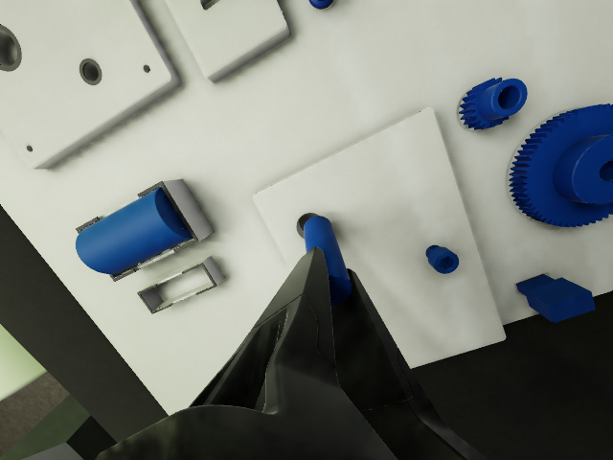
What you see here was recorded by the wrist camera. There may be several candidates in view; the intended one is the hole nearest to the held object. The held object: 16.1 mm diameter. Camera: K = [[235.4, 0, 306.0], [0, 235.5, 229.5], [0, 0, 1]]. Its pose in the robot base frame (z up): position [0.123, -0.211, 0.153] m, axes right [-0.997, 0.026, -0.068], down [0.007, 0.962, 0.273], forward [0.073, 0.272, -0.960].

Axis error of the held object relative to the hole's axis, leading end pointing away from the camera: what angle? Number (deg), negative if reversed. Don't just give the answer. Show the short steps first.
Leading end at [317, 228]
30 mm back along its center line: [325, 260]
If it were straight, that would be at [316, 246]
The difference has a component of 14.4 px away from the camera
At about 2.09 px/mm, that's 14.4 / 2.09 = 6.9 mm
Its tail end leans asin(6.9 / 30) = 13° that way, so its leading end points towards the camera
=> -13
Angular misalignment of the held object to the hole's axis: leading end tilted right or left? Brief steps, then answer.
Leading end at [317, 228]
30 mm back along its center line: [325, 260]
If it were straight, that would be at [316, 246]
The difference has a component of 11.1 px right
At about 2.24 px/mm, that's 11.1 / 2.24 = 5.0 mm
Its tail end leans asin(5.0 / 30) = 10° that way, so its leading end points left
=> Left
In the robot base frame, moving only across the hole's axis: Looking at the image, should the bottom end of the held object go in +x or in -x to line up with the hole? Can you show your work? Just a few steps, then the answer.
Move right ≈ -4.0 mm, along [-0.99, 0.15, 0.00]
Move away from the camera ≈ 1.2 mm, along [0.15, 0.99, 0.00]
x: -4.0 × -0.99 + 1.2 × 0.15 = 4.1 mm
=> +x
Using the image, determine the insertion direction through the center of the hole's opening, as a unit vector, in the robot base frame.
[0.00, 0.00, -1.00]
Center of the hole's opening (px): [310, 227]
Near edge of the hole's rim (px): [312, 212]
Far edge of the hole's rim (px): [309, 240]
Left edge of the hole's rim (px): [296, 225]
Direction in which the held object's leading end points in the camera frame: [-0.07, -0.50, 0.86]
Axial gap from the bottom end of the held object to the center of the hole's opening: 4.7 mm
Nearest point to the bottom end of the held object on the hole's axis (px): [310, 229]
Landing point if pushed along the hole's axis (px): [317, 225]
